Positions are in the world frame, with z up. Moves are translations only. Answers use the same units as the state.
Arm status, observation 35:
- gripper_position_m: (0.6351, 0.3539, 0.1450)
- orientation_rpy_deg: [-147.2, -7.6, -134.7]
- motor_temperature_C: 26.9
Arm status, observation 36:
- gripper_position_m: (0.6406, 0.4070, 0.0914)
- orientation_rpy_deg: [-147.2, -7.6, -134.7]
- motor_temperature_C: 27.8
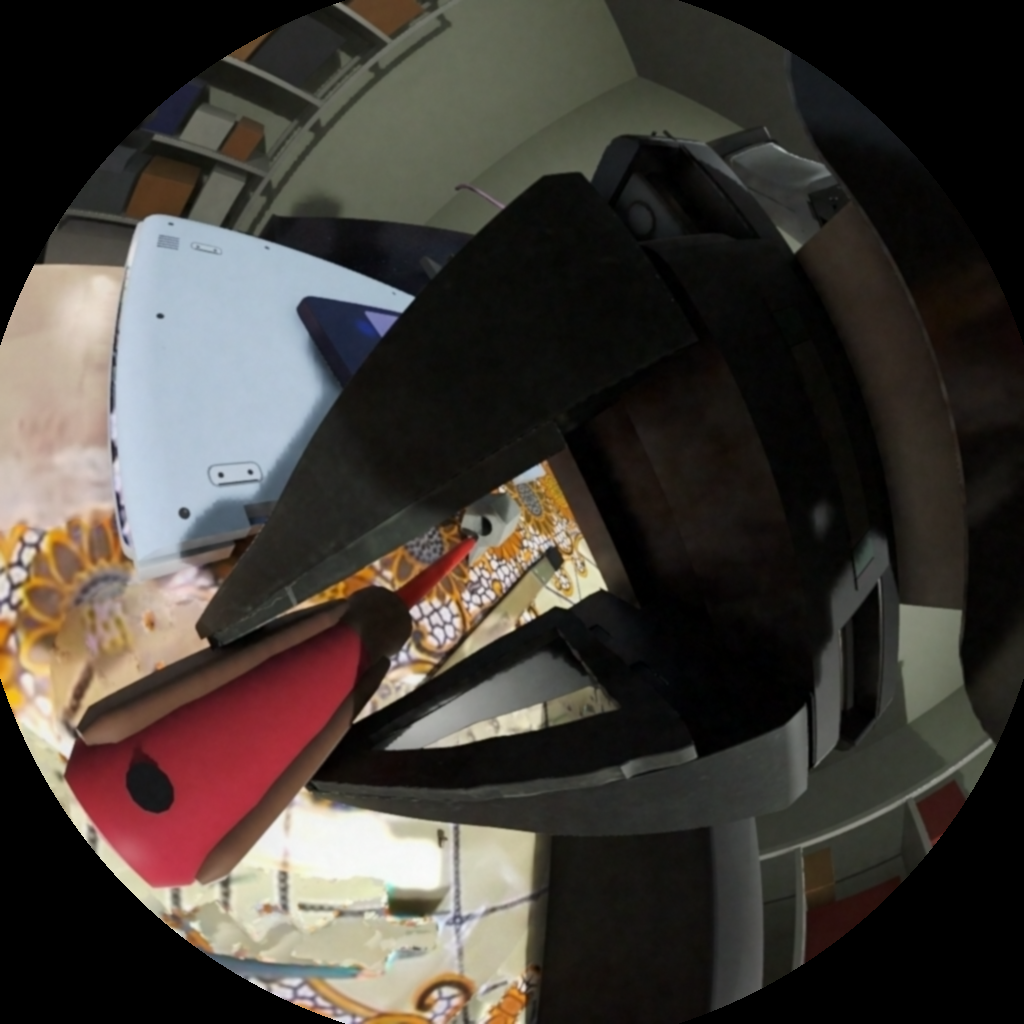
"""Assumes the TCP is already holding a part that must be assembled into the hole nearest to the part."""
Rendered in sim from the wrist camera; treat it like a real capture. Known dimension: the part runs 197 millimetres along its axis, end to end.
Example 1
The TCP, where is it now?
(0.6406, 0.4070, 0.0914)
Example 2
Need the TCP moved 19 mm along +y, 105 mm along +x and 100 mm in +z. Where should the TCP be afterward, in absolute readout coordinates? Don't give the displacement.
(0.7456, 0.4260, 0.1914)
